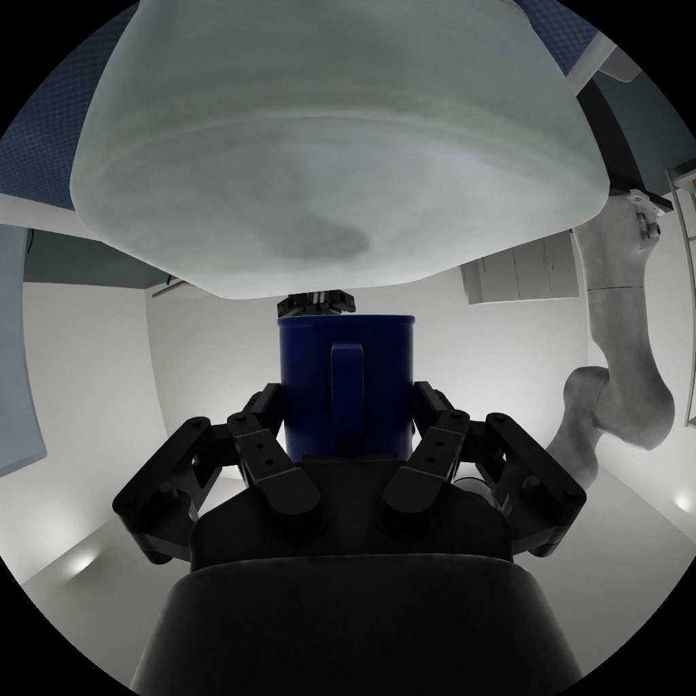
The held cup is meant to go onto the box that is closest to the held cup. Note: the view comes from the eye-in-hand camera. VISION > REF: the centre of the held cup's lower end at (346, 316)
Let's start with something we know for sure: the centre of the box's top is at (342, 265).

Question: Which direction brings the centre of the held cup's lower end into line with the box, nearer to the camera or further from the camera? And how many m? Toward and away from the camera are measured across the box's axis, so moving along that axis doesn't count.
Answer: Unclear from this view: somewhere between 0.001 m further and 0.013 m further. A closer look or another angle would help.
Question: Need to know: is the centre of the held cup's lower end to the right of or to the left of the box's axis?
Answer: Left
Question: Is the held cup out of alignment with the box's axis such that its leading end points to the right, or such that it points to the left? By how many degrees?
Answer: Right, 5 degrees
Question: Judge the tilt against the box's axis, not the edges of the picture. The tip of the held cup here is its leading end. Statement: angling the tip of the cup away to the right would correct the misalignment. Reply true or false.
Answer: false
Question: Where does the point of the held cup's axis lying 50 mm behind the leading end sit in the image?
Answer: (347, 406)
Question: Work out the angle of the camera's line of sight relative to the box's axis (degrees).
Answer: 78 degrees
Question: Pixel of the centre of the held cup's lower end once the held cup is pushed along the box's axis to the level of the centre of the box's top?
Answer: (340, 262)
